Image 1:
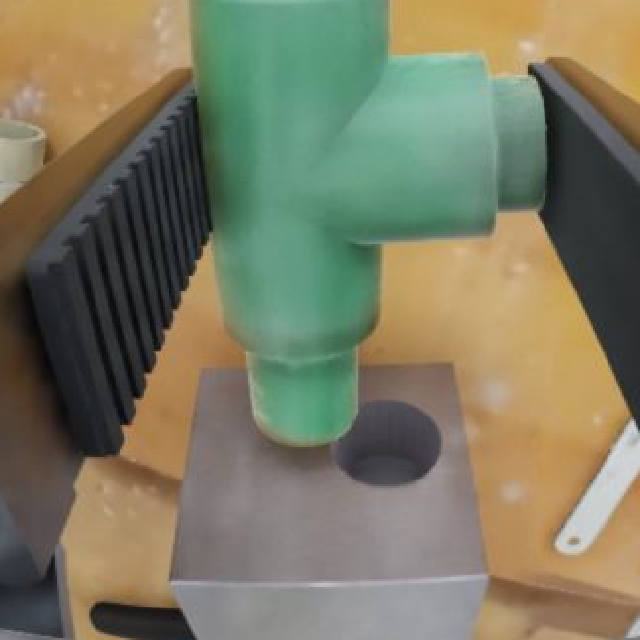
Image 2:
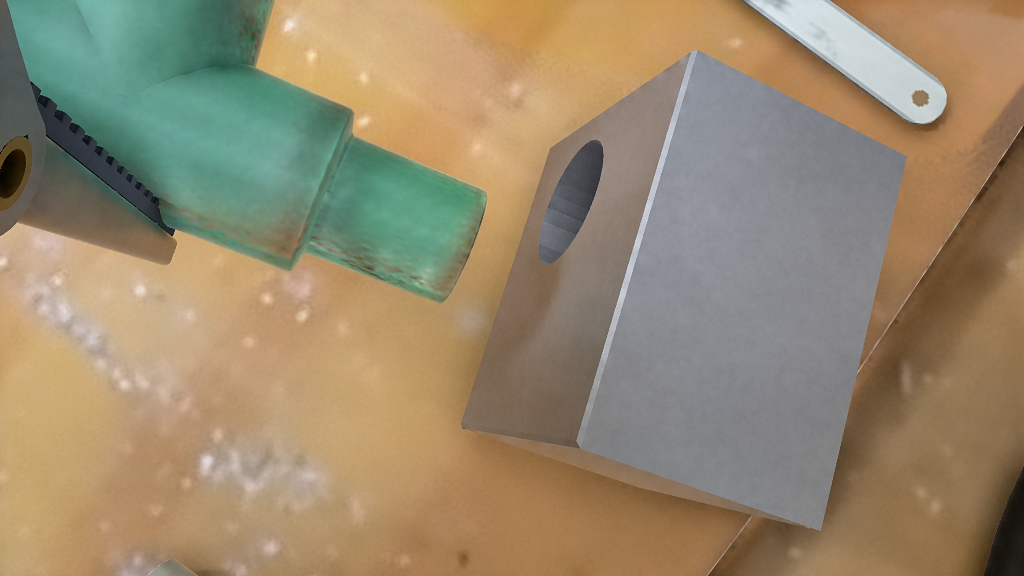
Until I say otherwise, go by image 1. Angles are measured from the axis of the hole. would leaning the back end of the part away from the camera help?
no
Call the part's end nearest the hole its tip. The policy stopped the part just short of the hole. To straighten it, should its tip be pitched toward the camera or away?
Its tip should be pitched away from the camera.
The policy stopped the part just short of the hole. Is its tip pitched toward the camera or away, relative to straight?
Its tip is pitched toward the camera.
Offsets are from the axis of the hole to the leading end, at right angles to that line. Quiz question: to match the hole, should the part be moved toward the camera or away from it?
Away from it
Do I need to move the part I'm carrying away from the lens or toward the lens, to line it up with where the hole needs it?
I need to move it away from the lens.
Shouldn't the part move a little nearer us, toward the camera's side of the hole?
No
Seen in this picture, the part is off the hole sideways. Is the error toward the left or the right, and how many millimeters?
Toward the left, 15.9 mm
